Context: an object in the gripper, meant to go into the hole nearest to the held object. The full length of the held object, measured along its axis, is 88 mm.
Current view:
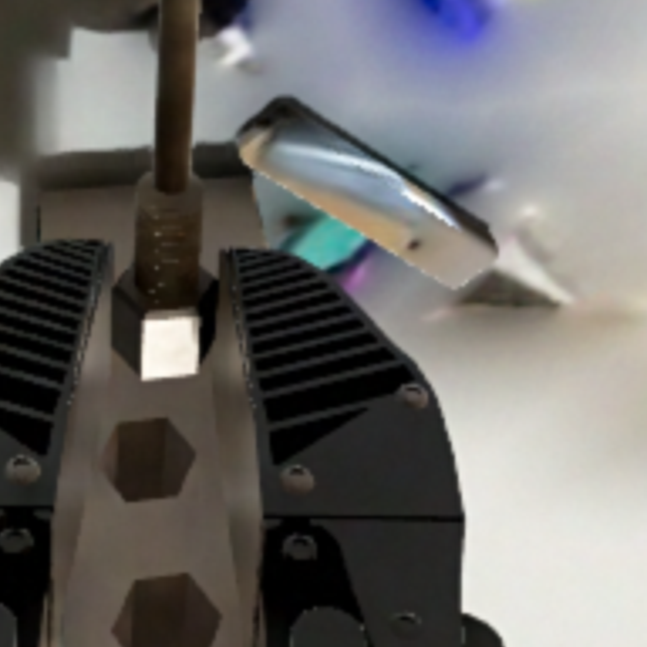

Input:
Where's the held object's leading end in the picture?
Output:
x=162, y=346
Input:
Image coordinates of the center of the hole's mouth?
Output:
x=146, y=458
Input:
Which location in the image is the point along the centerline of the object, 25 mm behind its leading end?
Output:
x=169, y=216
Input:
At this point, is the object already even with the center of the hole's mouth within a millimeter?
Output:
no
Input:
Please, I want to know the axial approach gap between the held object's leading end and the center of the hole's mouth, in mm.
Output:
34.6
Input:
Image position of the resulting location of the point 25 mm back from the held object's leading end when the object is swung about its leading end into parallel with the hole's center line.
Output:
x=169, y=235
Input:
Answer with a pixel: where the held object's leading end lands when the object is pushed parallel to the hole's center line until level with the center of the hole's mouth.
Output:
x=155, y=476
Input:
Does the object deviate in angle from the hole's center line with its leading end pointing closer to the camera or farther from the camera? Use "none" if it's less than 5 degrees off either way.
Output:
closer
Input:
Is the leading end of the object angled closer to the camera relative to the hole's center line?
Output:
yes
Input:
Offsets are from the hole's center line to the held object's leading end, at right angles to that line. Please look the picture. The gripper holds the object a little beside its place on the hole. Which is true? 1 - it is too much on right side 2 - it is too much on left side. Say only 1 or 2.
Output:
1
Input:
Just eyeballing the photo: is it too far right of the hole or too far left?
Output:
It's too far right.
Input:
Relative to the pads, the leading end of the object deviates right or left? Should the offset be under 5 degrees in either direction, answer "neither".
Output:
neither
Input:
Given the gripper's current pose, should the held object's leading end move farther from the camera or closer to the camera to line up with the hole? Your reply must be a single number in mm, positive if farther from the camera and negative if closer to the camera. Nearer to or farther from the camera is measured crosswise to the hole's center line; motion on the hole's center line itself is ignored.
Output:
3.3
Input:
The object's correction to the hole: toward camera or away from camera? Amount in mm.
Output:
Away from camera, 3.3 mm.
